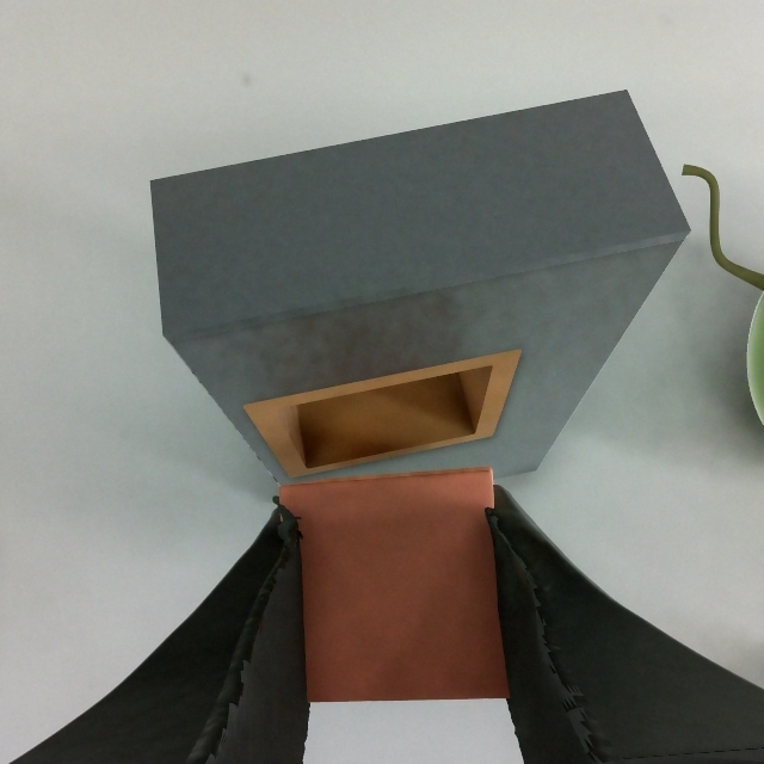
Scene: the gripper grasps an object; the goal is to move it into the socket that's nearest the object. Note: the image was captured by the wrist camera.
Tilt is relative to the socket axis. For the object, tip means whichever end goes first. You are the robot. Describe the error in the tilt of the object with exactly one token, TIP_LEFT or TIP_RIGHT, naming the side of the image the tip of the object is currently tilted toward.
TIP_RIGHT

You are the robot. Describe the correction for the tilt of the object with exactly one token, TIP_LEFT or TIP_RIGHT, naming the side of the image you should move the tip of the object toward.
TIP_LEFT

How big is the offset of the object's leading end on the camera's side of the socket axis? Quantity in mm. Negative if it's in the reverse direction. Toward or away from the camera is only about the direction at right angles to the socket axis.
-2.6

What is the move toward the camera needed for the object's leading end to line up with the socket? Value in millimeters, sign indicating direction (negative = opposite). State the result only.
2.6

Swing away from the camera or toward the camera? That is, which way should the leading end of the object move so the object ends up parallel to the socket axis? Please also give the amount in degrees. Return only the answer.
16° away

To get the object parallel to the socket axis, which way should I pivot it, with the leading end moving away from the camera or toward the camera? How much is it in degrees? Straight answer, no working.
16° away

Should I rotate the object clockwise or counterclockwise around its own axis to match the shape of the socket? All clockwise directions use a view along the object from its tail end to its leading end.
clockwise

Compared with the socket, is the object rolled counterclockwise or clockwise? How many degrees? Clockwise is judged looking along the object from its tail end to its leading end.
9° counterclockwise

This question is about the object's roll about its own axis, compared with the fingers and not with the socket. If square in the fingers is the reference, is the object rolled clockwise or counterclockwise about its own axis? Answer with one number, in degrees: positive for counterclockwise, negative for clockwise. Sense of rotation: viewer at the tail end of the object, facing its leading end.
7

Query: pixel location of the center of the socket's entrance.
[388, 423]

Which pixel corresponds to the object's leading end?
[397, 474]

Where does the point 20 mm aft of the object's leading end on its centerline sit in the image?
[405, 585]

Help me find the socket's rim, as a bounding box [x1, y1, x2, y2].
[273, 364, 494, 469]

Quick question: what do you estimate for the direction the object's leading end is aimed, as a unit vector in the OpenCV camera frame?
[-0.08, -0.99, 0.12]

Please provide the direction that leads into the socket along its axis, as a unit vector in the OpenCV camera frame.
[-0.20, -0.90, 0.38]

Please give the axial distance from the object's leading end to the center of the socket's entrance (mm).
9.2

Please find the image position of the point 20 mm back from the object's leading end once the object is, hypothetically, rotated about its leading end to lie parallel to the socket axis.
[420, 584]

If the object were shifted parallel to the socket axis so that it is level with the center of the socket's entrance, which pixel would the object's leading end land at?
[387, 428]
